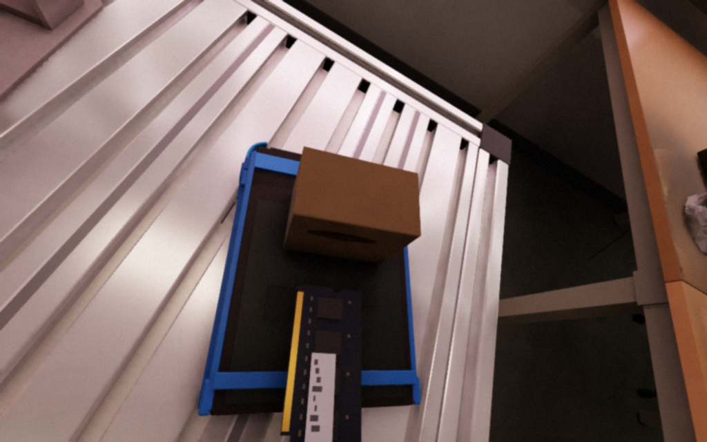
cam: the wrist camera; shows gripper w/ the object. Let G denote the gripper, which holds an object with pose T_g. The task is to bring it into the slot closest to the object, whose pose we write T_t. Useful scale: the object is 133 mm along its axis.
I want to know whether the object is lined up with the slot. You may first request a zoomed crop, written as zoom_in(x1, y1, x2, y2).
zoom_in(130, 92, 480, 442)
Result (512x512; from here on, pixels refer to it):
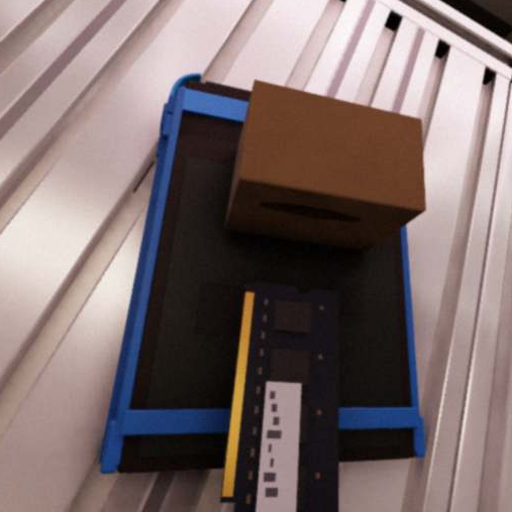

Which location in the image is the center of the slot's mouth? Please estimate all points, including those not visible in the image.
[311, 212]

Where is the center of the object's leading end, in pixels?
[293, 286]

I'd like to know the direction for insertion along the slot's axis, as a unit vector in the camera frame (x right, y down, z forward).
[0.05, -0.90, 0.43]

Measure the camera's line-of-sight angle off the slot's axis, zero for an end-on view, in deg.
68°

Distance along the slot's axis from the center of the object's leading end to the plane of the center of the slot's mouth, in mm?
25 mm

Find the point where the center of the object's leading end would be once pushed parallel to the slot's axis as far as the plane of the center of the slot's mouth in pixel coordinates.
[299, 213]

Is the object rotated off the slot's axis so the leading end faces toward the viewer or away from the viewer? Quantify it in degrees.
away, 6°

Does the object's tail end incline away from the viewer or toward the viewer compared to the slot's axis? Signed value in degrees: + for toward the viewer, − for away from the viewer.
6

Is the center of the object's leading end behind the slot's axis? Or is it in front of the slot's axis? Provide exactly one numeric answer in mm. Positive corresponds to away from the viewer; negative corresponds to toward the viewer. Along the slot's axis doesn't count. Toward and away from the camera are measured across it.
2

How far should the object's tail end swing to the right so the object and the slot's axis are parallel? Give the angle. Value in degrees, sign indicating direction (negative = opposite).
-2

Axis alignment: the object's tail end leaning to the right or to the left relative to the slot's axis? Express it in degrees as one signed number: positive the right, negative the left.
2

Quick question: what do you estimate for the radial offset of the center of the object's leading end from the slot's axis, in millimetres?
4 mm
